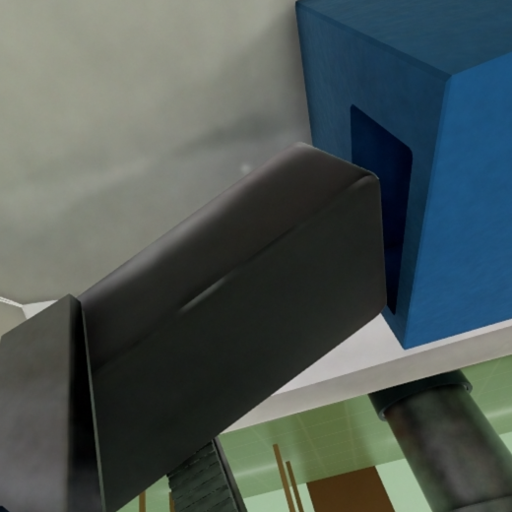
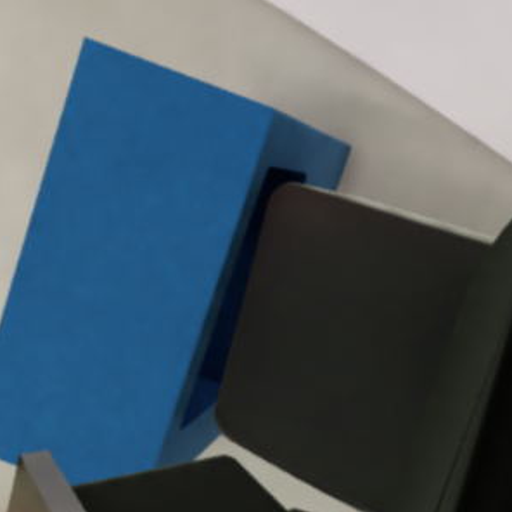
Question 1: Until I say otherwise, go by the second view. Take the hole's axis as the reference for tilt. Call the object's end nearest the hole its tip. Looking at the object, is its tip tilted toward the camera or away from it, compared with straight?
away
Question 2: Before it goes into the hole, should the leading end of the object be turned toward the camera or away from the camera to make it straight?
toward
